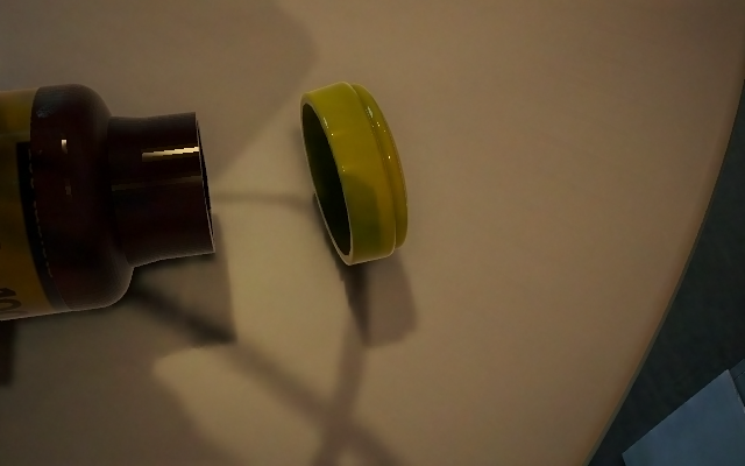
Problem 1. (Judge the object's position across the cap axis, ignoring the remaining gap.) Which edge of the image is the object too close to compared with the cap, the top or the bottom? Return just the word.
top

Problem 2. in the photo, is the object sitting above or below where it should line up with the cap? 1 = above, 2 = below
1

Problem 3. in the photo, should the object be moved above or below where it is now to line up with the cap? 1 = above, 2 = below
2

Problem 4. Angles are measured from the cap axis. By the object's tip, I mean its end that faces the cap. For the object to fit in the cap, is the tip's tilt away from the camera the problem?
No

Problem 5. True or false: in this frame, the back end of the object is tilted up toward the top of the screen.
True

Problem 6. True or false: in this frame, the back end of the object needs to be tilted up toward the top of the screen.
False
